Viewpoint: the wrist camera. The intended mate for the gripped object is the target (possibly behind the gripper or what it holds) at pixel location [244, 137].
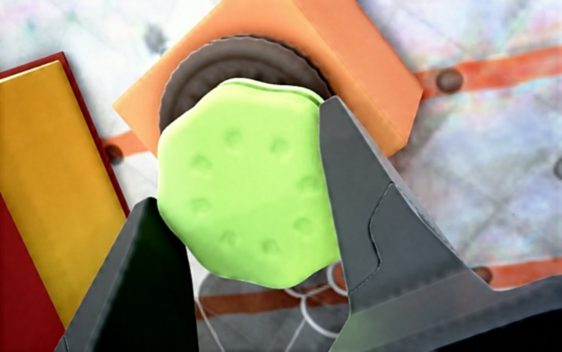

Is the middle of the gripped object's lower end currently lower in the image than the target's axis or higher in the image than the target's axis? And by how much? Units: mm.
3 mm lower

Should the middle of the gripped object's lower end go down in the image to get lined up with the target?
No

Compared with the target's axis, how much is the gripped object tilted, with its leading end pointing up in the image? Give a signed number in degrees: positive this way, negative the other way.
0.5

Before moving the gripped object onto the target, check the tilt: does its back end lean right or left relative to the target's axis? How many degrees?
1.3° right

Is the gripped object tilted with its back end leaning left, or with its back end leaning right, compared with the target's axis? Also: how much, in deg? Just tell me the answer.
1.3° right

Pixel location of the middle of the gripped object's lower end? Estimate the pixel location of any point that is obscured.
(264, 178)

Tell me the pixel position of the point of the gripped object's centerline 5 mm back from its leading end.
(258, 187)

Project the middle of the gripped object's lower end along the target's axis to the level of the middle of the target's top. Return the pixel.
(286, 151)

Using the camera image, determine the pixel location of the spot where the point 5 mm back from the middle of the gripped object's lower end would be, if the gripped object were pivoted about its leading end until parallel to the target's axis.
(258, 187)
